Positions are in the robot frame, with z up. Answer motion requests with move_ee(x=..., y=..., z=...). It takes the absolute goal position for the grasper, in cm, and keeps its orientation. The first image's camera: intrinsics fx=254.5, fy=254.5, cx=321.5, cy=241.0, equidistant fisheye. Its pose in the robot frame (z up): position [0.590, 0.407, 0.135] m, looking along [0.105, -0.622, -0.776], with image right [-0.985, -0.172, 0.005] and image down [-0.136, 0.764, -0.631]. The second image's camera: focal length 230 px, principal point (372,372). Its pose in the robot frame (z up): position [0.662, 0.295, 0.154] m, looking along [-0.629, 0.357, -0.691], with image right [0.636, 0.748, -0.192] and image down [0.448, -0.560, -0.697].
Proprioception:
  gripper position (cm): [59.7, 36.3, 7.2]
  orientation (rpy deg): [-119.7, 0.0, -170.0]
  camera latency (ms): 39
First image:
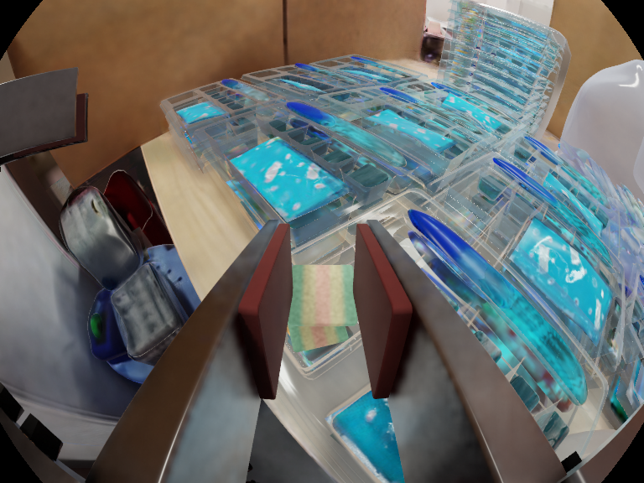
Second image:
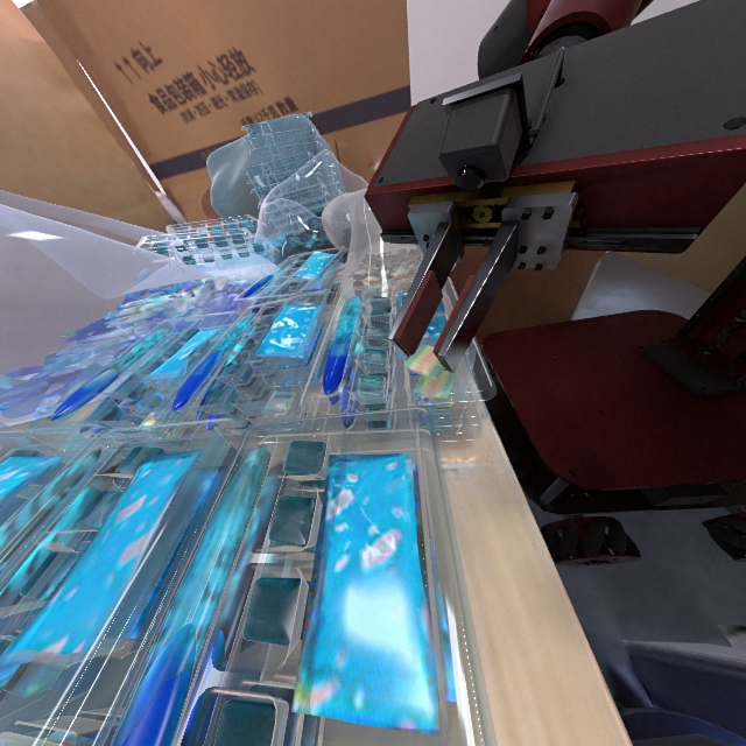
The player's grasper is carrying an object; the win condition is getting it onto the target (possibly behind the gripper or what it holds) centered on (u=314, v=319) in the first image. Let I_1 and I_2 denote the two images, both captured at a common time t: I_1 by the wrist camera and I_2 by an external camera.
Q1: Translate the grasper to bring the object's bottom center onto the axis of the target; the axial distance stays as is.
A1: move_ee(x=60.0, y=36.5, z=7.2)
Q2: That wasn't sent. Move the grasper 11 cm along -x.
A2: move_ee(x=48.7, y=36.3, z=7.2)
